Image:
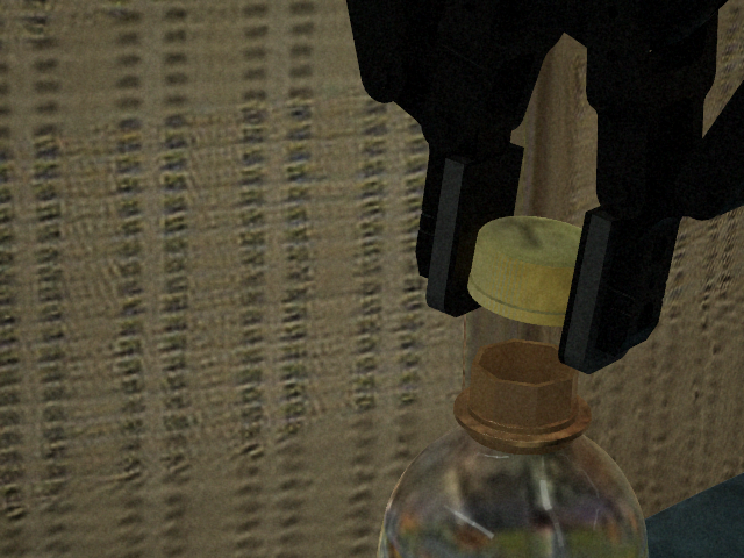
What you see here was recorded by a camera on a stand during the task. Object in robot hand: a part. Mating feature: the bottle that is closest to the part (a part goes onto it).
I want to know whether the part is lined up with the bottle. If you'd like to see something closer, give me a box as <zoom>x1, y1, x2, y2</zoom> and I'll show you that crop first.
<zoom>380, 210, 630, 460</zoom>
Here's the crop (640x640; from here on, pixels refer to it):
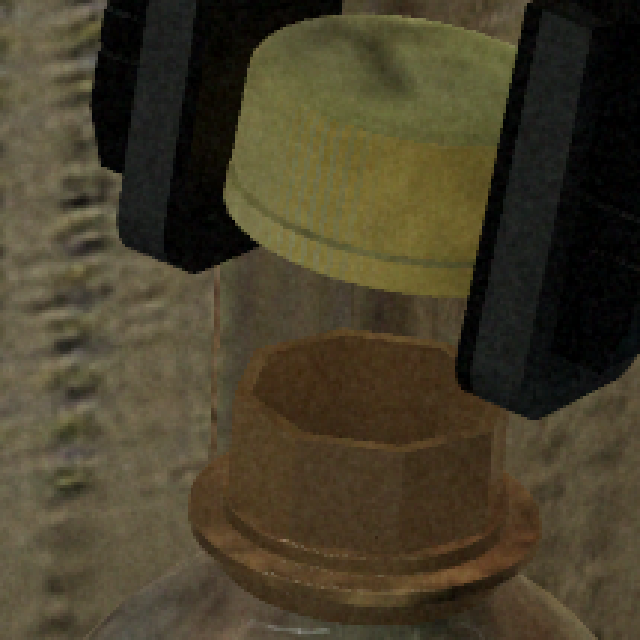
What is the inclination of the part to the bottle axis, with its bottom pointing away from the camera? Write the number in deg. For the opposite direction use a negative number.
-2
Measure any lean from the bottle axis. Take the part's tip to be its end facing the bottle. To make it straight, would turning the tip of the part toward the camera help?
No
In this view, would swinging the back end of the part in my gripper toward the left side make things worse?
No
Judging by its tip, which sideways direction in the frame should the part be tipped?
Right
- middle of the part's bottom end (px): (394, 223)
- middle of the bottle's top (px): (372, 389)
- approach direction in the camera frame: [-0.04, 0.91, 0.41]
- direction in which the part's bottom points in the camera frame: [-0.14, 0.91, 0.39]
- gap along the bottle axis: 16.3 mm
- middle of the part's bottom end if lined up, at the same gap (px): (385, 223)
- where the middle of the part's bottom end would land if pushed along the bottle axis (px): (381, 389)
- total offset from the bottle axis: 0.8 mm
